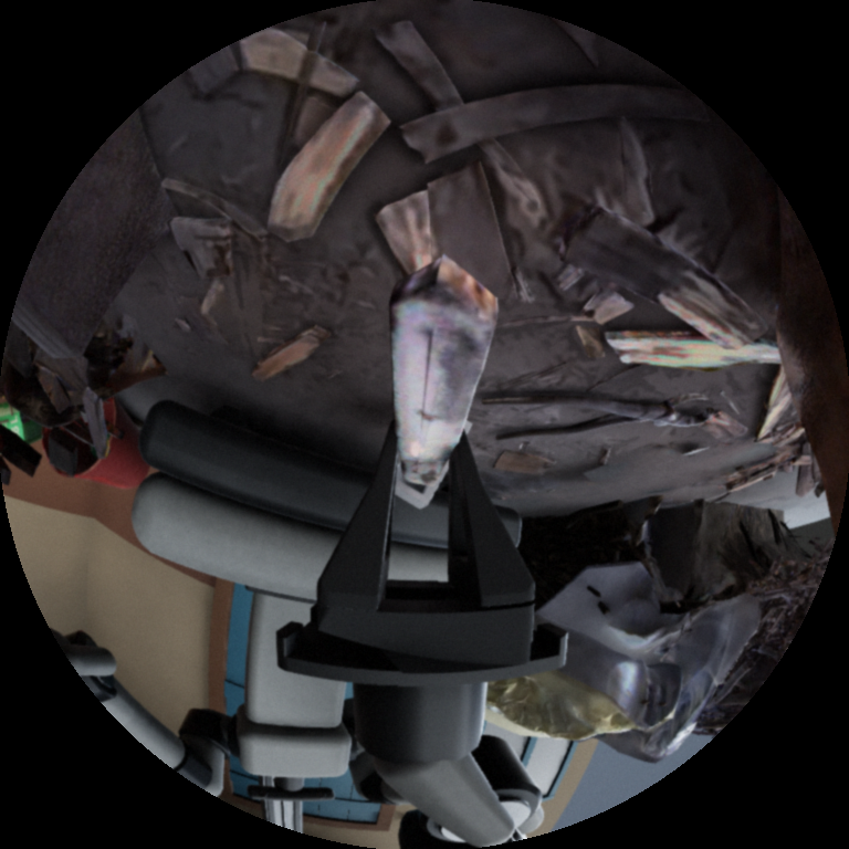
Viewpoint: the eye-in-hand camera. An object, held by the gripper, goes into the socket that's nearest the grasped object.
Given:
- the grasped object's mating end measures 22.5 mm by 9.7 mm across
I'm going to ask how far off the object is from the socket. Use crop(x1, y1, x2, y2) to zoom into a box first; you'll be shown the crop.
crop(370, 410, 490, 530)
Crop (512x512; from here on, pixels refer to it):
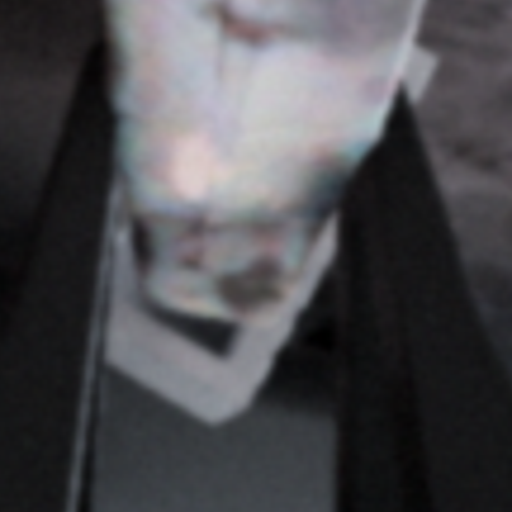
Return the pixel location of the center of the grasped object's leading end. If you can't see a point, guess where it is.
[210, 291]
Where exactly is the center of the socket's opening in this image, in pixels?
[179, 287]
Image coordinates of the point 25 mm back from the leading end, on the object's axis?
[215, 255]
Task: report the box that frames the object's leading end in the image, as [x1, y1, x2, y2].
[144, 253, 273, 324]
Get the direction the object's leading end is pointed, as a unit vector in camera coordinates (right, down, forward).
[-0.05, 0.38, 0.92]
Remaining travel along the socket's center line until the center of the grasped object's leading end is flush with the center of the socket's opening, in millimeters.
Hard to tell from nearly end-on: roughly 0 to 15 mm. A side view would settle it.
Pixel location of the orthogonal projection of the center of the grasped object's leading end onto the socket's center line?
[188, 276]
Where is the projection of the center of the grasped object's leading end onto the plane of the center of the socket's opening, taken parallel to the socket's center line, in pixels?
[200, 301]
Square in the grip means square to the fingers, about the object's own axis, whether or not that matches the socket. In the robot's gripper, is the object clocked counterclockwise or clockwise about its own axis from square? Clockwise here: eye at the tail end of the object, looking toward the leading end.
Clockwise
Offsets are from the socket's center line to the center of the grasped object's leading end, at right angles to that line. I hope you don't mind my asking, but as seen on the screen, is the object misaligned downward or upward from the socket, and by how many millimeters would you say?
Downward, 2.3 mm
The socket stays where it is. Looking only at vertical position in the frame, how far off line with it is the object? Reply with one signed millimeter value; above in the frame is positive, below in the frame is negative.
-2.3 mm
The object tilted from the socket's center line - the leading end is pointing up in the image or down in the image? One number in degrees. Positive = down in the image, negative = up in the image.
1.1
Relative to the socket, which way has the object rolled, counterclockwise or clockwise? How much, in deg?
19.1° counterclockwise
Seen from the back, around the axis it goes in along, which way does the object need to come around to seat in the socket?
Clockwise
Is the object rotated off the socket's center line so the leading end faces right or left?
Right
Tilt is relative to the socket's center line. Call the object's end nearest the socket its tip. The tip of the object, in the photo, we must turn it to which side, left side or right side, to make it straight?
left
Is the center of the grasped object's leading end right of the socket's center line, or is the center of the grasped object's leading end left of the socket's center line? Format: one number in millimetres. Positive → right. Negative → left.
3.7
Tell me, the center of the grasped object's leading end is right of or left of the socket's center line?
Right
